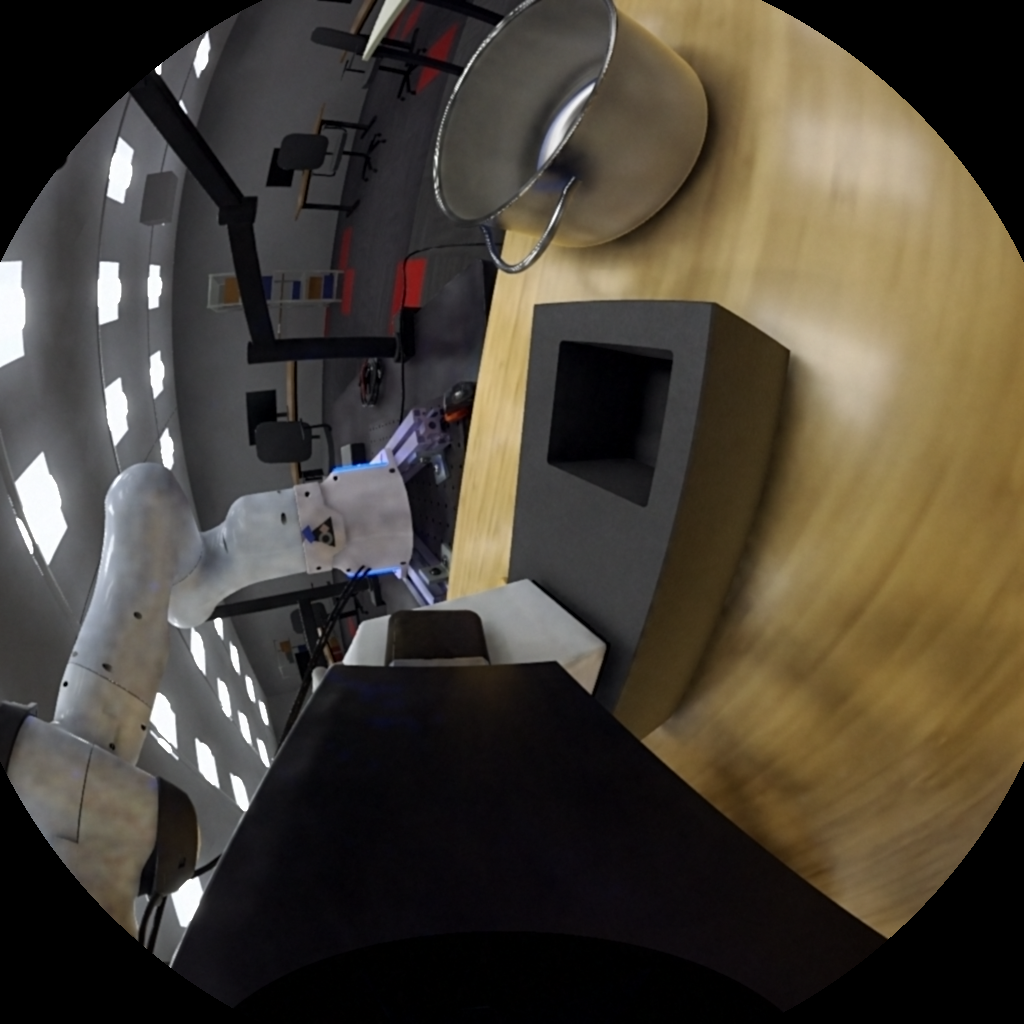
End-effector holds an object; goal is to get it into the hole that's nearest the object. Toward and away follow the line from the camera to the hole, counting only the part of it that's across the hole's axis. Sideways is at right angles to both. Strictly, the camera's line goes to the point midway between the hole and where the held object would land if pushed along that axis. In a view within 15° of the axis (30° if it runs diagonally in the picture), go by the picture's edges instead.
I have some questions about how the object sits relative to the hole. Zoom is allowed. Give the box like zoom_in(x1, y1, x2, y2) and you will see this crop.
zoom_in(480, 540, 730, 790)
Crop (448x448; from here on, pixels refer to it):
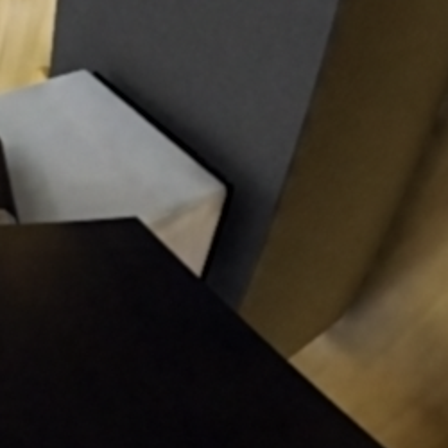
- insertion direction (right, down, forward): [0.83, -0.14, 0.54]
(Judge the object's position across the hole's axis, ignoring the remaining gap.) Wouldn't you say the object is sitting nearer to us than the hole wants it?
Yes
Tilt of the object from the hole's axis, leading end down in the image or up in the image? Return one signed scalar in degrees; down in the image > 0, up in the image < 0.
0
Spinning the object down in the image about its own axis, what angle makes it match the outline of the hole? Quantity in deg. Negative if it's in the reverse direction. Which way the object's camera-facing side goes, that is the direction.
0
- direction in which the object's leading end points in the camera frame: [0.84, -0.14, 0.53]
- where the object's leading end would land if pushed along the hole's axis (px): (155, 192)
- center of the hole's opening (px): (141, 199)
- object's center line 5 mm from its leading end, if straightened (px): (110, 211)
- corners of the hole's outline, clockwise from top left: (93, 68), (236, 183), (189, 325), (73, 208)
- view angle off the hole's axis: 57 degrees
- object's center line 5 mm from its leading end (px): (110, 211)
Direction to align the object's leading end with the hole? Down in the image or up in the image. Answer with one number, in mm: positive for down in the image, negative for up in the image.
0.2
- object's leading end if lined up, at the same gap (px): (121, 208)
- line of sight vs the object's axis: 58 degrees
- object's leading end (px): (134, 201)
